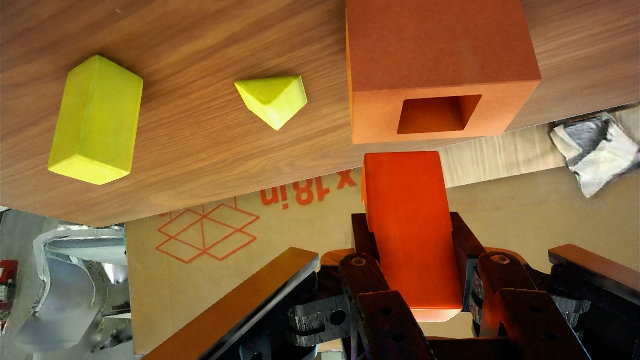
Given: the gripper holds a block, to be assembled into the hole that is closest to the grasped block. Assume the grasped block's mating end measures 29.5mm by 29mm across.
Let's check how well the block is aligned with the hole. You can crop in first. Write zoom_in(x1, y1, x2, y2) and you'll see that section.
zoom_in(210, 0, 560, 350)
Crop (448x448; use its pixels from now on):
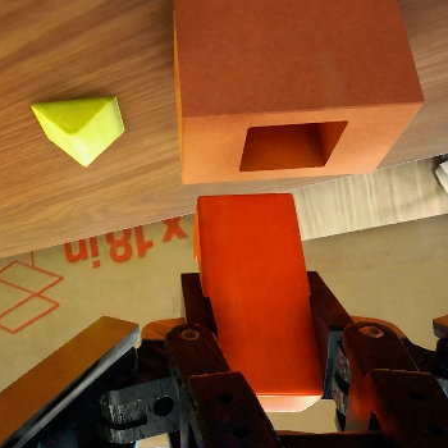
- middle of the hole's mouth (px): [289, 148]
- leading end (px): [238, 214]
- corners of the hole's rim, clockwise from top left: [248, 127], [349, 120], [324, 166], [238, 172]
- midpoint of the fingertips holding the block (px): [245, 300]
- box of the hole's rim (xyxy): [238, 120, 349, 172]
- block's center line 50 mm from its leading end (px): [256, 368]
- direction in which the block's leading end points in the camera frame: [-0.01, -0.89, 0.46]
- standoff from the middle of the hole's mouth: 26.2 mm
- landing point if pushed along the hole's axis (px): [231, 144]
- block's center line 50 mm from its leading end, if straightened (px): [255, 371]

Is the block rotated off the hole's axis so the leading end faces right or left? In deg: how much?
left, 1°

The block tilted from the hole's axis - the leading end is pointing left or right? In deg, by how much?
left, 1°

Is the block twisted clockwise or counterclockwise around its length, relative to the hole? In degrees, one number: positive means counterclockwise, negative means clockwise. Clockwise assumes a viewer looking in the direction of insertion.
-2

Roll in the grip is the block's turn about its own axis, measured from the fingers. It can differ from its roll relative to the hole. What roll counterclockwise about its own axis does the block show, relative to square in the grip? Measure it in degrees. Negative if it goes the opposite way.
0

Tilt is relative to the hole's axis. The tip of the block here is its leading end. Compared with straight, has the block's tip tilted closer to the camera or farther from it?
Farther from the camera.

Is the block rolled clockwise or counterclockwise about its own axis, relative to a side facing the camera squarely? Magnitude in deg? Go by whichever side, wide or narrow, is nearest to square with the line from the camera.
clockwise, 10°

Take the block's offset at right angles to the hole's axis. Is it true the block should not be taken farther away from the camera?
No
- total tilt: 6°
